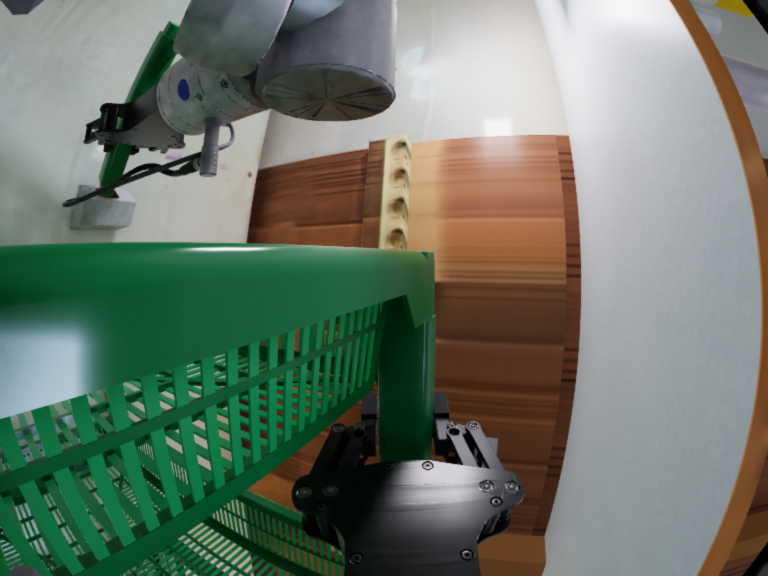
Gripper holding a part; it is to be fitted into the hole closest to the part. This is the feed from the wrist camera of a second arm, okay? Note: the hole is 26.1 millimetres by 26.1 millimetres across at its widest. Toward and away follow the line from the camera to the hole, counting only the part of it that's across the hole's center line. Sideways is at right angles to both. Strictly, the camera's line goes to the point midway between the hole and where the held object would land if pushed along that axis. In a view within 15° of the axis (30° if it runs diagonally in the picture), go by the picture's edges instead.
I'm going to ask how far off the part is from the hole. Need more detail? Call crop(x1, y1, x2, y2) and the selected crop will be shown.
crop(40, 130, 150, 240)
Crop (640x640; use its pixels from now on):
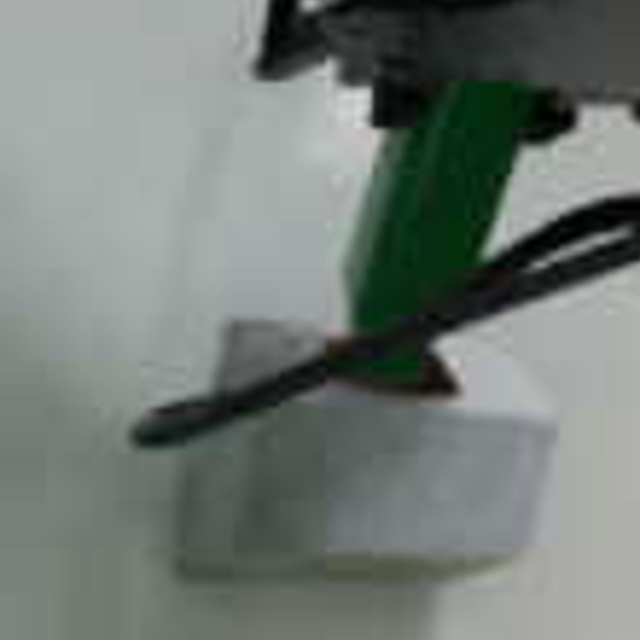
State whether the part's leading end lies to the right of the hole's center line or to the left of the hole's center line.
Left
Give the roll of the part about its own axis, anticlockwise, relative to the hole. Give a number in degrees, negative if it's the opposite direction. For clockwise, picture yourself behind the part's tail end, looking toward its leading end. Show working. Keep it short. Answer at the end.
Across its leading end, its midline runs from [345, 358] to [420, 361]
Matched to the hole, that would run from [345, 358] to [419, 360]
So it's rolled about 2° clockwise
=> -2
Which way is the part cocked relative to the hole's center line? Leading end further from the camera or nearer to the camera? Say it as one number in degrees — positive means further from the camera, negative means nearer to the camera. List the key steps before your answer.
If it were straight, the part would be seen about 70° from end-on
It's seen about 57° from end-on
Its tail end leans 70 - 57 = 13° nearer to the camera, so its leading end points further from the camera
=> 13
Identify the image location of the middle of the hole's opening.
[390, 367]
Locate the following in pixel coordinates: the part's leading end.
[382, 359]
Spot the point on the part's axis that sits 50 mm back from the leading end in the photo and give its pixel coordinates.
[455, 128]
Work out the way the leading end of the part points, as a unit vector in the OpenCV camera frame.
[-0.64, 0.66, 0.39]
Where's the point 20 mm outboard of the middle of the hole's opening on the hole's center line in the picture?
[417, 270]
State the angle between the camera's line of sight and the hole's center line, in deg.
70°
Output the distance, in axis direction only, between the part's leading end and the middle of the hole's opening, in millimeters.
5.2 mm
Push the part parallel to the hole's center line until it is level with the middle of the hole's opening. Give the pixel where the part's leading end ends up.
[376, 384]
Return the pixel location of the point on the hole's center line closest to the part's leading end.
[397, 342]
